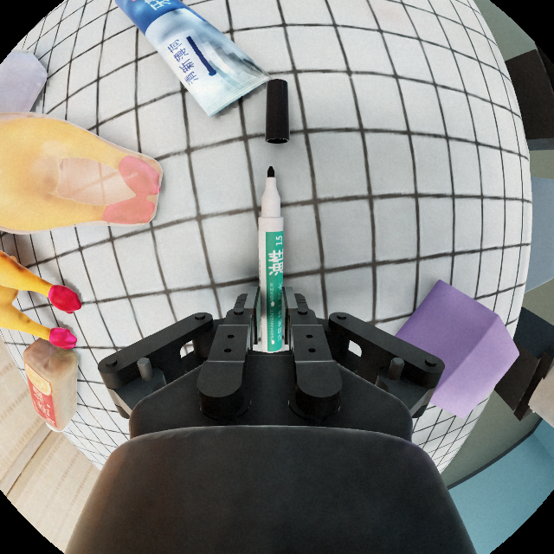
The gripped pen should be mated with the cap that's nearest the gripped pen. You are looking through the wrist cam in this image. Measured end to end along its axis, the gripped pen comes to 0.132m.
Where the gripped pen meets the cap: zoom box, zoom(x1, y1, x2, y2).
zoom(210, 130, 310, 230)
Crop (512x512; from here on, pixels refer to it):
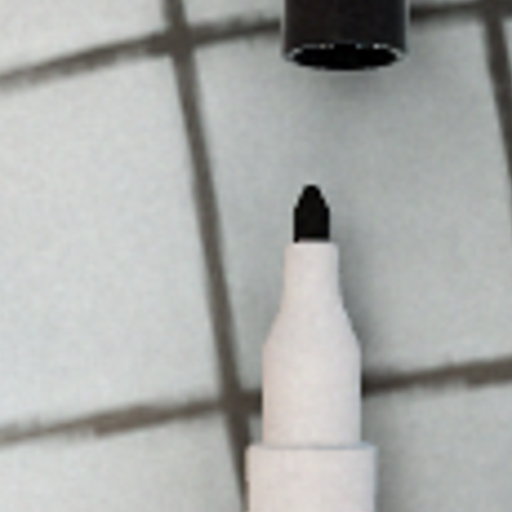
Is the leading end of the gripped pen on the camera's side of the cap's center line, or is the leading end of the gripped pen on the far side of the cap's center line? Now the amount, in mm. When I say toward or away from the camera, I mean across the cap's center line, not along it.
Hard to tell from this view: somewhere between 6.0 mm to the camera's side and 4.0 mm to the far side. I'd look again from closer, or from another side.
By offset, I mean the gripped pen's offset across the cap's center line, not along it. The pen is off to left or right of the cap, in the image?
Left
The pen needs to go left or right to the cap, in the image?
Right
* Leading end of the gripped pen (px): [311, 186]
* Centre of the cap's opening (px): [345, 57]
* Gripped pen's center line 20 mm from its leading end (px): [311, 350]
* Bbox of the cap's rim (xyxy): [295, 45, 396, 68]
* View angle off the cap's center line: 76°
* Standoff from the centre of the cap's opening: 16.1 mm
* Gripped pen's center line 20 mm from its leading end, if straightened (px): [312, 350]
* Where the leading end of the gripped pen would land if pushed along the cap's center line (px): [311, 58]
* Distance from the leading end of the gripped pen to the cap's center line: 4.0 mm
